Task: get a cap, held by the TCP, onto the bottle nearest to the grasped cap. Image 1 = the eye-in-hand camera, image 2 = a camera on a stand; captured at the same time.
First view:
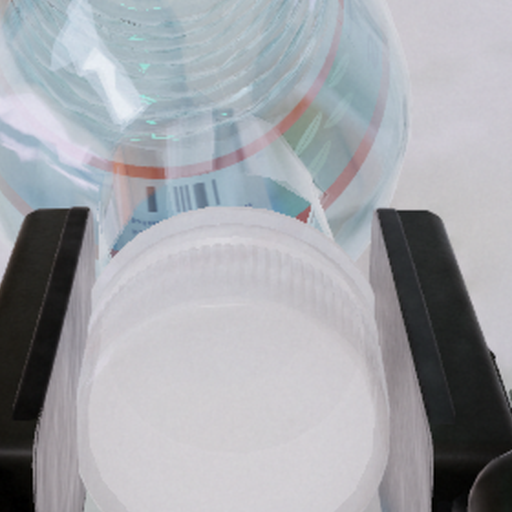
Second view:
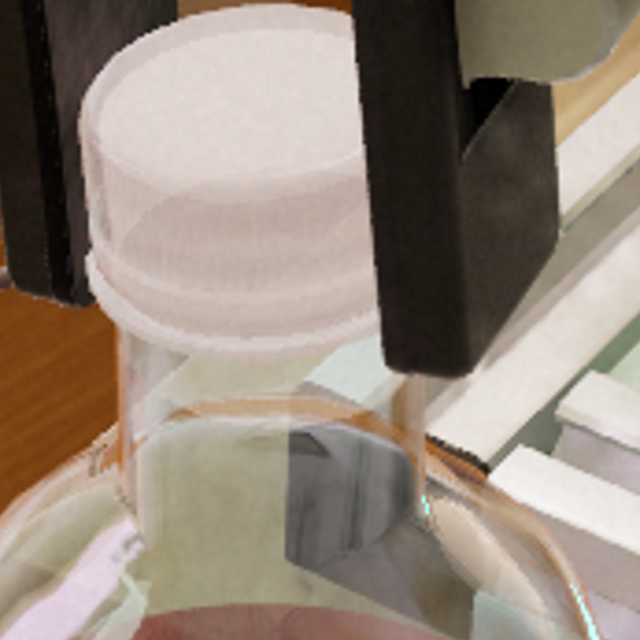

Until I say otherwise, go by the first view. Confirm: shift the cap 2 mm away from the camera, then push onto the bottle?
No. That move goes the wrong way. Swing the cap's tail end 7 degrees right, pivoting on its leading end. Move the cap 2 mm toward the camera. Then push it straight on.
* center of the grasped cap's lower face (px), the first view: [232, 343]
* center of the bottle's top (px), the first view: [221, 282]
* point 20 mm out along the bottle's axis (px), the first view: [244, 402]
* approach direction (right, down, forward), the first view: [-0.10, -0.28, 0.96]
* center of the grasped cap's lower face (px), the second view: [270, 253]
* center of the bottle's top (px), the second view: [274, 328]
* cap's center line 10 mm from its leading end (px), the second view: [259, 145]
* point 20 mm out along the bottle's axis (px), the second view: [279, 123]
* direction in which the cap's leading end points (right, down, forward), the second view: [0.07, 0.81, 0.58]
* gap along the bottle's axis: 9 mm
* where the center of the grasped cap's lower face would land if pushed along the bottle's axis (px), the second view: [268, 340]
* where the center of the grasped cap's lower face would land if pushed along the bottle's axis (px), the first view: [222, 296]
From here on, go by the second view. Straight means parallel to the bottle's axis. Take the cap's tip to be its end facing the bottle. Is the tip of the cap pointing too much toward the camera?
Yes
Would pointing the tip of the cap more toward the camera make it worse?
Yes
